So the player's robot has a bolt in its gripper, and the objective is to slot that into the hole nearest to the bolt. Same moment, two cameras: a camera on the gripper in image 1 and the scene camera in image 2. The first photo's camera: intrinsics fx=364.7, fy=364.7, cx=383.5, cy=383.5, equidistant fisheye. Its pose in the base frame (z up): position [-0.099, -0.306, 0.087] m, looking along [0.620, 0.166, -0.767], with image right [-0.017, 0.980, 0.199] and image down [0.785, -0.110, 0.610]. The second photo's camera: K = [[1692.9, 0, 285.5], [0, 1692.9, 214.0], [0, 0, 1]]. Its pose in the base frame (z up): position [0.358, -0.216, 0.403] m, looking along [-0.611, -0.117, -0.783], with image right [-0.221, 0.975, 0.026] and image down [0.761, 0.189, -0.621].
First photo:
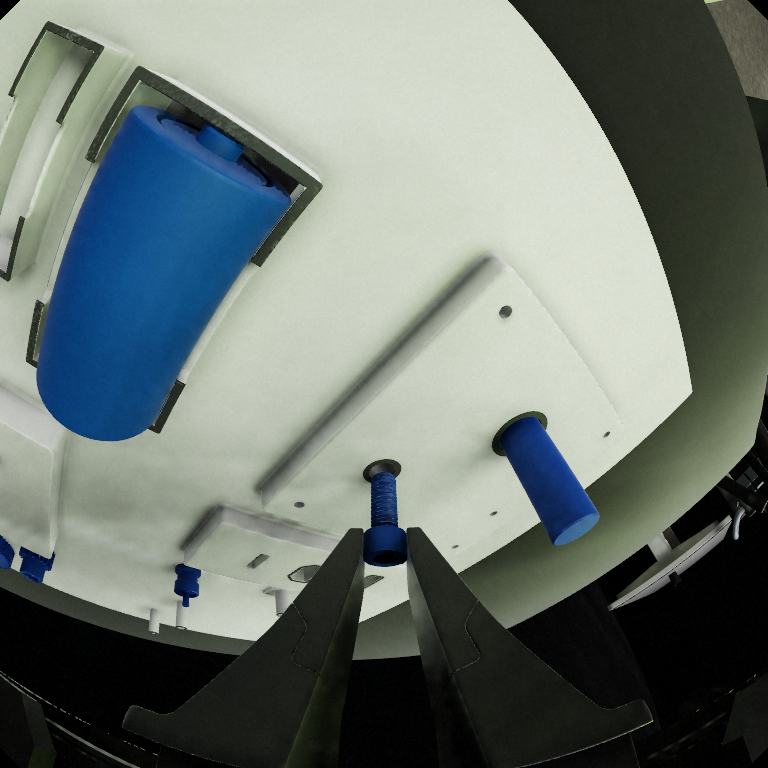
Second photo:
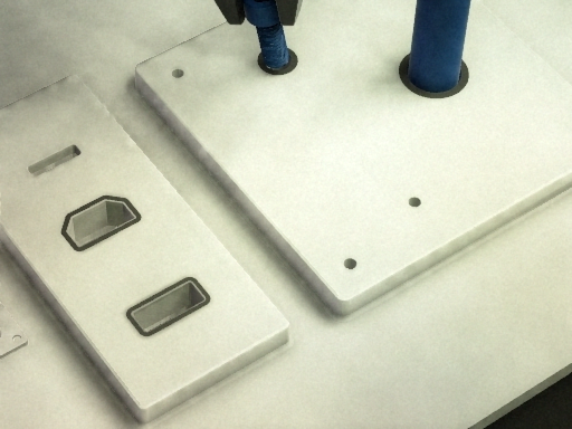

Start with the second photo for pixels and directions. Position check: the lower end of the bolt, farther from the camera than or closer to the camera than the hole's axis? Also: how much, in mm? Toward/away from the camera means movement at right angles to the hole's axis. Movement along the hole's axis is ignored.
1.8 mm closer
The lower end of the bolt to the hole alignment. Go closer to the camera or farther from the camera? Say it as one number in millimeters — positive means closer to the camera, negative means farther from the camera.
-1.8
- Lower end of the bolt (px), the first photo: [383, 479]
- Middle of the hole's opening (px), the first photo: [382, 471]
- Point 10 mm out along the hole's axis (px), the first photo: [388, 496]
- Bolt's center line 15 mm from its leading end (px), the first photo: [384, 519]
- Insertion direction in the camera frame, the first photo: [-0.20, -0.61, 0.77]
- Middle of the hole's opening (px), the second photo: [277, 60]
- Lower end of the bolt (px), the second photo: [276, 60]
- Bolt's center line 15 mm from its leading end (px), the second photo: [269, 25]
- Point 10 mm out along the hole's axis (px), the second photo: [278, 38]
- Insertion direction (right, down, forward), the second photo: [-0.03, 0.62, 0.78]
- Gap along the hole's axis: 1.8 mm
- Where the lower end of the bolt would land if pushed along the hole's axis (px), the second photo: [276, 64]
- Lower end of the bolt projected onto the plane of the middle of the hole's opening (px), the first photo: [382, 475]
